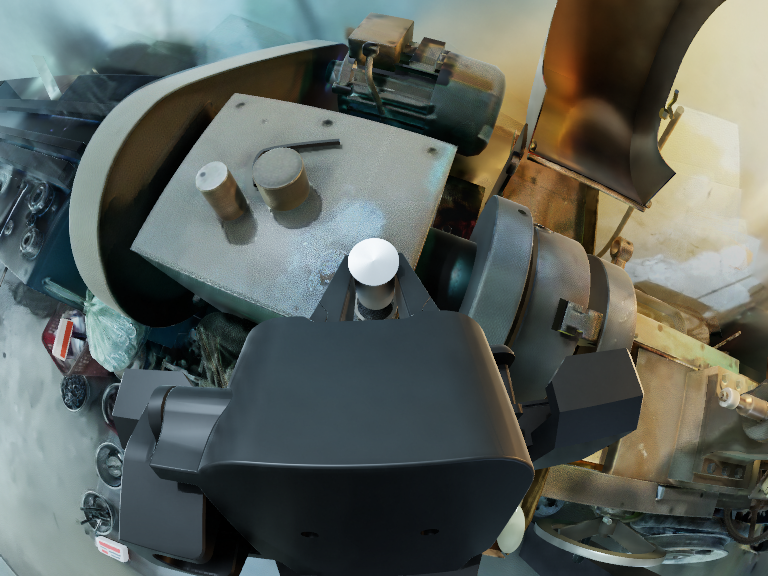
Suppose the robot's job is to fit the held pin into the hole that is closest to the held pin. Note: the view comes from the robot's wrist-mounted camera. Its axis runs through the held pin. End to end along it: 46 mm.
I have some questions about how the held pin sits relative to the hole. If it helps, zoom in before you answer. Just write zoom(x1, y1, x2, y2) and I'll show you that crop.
zoom(330, 240, 430, 340)
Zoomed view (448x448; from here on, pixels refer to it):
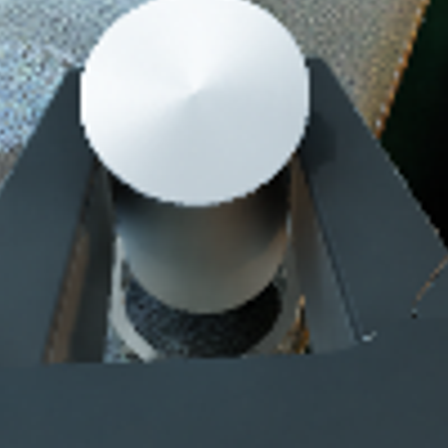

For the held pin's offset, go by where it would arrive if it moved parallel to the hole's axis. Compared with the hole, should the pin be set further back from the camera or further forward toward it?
Further forward

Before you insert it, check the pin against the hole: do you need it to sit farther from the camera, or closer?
Closer

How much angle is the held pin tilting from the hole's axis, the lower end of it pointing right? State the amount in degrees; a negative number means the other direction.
+1

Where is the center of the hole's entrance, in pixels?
(202, 282)

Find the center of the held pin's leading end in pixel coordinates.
(204, 234)

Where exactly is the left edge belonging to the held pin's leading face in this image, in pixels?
(123, 234)

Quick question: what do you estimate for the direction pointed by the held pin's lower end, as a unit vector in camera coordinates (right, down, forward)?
[0.00, 0.30, 0.95]

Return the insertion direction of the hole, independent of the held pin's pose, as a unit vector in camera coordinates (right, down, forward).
[-0.02, 0.31, 0.95]

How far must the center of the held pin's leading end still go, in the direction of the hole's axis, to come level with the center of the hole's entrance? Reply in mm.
3.3 mm

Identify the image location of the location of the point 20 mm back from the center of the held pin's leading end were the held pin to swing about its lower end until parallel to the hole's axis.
(205, 180)

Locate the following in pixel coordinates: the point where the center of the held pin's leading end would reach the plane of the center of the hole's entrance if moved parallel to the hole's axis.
(204, 242)
